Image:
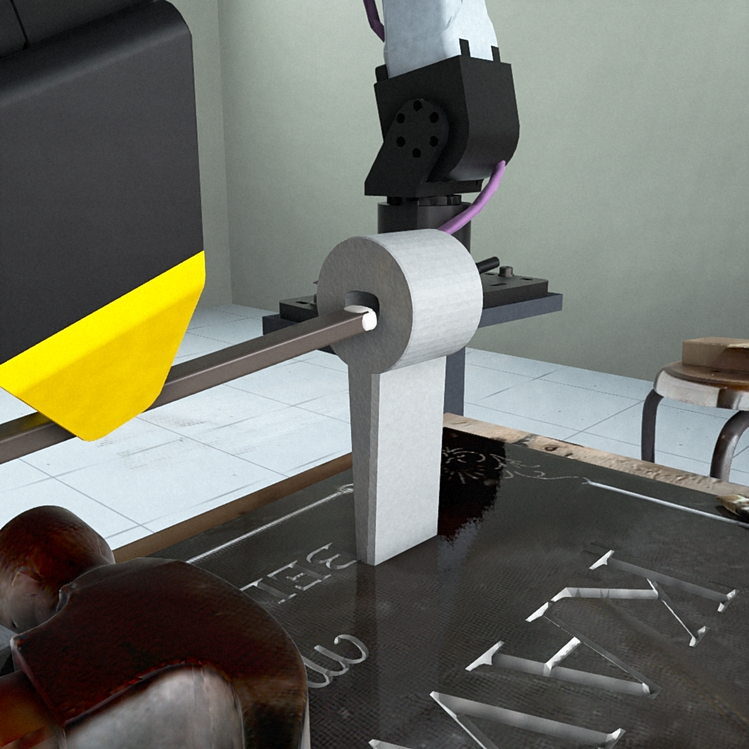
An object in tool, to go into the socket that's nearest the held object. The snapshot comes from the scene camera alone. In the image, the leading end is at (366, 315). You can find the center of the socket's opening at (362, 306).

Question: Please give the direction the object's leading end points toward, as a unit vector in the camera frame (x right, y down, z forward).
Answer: [0.77, -0.31, 0.55]
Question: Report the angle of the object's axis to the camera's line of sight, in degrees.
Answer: 56°
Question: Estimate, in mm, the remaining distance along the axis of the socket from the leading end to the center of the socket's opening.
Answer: 3 mm
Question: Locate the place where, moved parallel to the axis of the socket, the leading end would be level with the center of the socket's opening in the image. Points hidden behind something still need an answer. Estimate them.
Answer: (375, 313)
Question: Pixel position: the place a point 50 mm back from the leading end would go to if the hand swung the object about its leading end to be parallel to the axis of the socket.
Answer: (176, 354)
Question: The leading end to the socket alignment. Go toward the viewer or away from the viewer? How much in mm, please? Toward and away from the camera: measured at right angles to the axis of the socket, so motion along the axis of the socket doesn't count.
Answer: away, 4 mm
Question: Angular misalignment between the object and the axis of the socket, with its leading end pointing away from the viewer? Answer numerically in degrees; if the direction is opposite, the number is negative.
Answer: -9
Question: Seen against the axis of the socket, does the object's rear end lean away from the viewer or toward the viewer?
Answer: away
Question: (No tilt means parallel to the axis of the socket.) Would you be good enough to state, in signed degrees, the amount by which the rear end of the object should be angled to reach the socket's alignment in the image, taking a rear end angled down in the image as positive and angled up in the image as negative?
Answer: -7°
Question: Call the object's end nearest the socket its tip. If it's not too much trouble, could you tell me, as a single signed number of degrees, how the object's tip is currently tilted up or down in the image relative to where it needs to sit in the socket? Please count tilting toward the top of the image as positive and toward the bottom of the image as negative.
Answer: +7°
